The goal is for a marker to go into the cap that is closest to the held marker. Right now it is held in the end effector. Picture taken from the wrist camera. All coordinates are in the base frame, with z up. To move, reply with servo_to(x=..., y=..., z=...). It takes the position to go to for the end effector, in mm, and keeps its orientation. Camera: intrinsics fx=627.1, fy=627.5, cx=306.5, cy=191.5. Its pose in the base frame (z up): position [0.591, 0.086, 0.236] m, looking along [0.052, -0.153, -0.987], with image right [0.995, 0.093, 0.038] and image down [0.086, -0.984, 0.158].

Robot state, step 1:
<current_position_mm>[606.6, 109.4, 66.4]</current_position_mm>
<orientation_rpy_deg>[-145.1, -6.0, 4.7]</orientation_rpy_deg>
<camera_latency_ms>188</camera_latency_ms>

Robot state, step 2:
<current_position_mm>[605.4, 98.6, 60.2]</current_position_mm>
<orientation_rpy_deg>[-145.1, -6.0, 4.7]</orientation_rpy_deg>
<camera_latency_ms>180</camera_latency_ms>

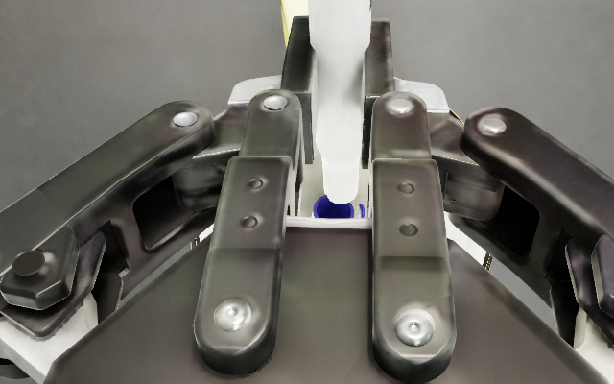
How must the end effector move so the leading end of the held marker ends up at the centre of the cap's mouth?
servo_to(x=605.3, y=87.5, z=43.8)

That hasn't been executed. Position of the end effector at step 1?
[606.6, 109.4, 66.4]
